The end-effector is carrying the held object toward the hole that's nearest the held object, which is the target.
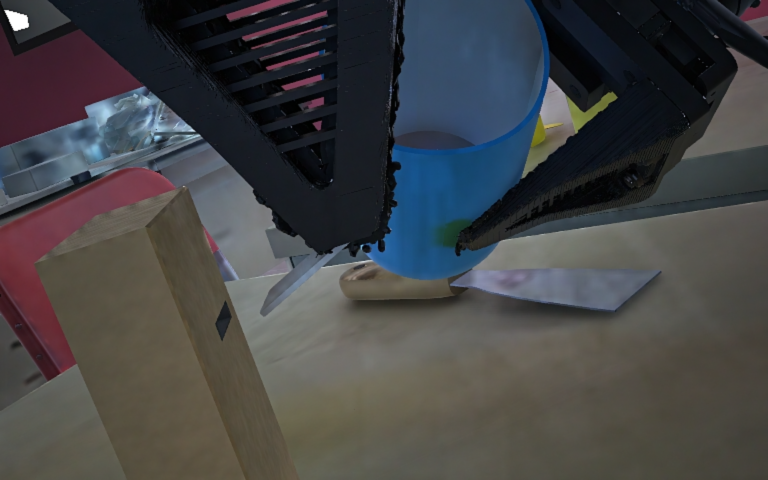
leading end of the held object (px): (266, 303)
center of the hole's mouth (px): (223, 320)
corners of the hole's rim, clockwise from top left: (225, 303), (230, 317), (222, 337), (216, 323)
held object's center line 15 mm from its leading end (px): (312, 263)
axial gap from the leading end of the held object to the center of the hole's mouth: 9.9 mm
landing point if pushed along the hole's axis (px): (224, 317)
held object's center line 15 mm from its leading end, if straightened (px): (329, 283)

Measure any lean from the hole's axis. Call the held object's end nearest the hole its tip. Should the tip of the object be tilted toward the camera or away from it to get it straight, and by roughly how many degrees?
Toward the camera, 18°

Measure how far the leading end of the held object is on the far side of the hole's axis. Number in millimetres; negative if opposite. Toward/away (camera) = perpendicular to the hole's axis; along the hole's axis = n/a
1.4

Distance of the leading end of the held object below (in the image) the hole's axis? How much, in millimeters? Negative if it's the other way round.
-0.5

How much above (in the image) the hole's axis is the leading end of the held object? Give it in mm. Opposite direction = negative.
0.5

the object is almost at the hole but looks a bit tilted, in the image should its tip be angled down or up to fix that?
its tip should be angled up.

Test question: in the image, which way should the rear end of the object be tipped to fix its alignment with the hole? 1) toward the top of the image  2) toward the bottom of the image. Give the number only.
2
